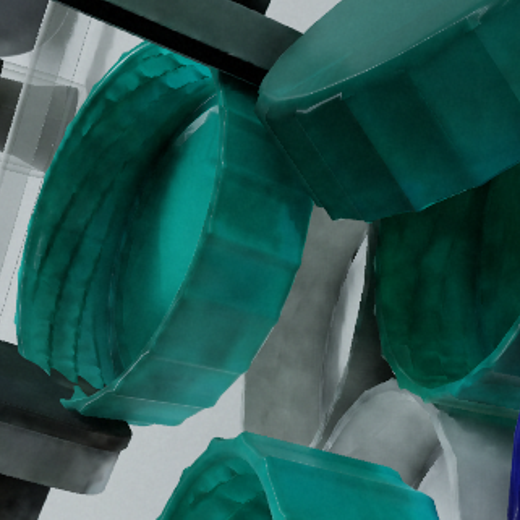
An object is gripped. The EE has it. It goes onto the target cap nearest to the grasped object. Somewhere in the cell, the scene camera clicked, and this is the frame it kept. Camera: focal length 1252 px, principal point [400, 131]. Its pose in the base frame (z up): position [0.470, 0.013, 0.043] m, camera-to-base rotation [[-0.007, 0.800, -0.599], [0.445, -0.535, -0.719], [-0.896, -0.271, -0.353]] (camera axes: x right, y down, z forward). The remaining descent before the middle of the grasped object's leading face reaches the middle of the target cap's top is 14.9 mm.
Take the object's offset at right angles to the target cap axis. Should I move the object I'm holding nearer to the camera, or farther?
I should move it farther.
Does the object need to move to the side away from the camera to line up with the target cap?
Yes
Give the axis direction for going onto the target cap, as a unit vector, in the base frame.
[0.00, 0.00, -1.00]
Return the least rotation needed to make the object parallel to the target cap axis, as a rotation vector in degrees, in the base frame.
[15, -5, 0]
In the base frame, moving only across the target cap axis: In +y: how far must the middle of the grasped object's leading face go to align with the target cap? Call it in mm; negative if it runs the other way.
-9.8
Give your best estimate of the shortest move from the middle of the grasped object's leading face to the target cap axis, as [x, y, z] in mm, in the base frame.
[0.0, -9.8, 0.0]
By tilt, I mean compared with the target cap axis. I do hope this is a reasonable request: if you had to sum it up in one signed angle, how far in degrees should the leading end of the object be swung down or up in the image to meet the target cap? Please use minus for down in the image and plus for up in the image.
+3°
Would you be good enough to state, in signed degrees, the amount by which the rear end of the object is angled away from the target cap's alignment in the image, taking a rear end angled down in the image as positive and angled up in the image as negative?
-3°
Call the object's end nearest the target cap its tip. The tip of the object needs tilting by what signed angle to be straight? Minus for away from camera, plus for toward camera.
+16°
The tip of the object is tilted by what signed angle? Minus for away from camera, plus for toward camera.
-16°
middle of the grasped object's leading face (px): [207, 245]
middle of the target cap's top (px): [299, 314]
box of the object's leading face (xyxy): [110, 75, 322, 429]
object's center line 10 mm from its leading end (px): [127, 218]
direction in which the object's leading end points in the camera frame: [0.74, 0.33, 0.58]
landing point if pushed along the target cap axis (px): [332, 276]
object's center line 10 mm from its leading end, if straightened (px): [117, 222]
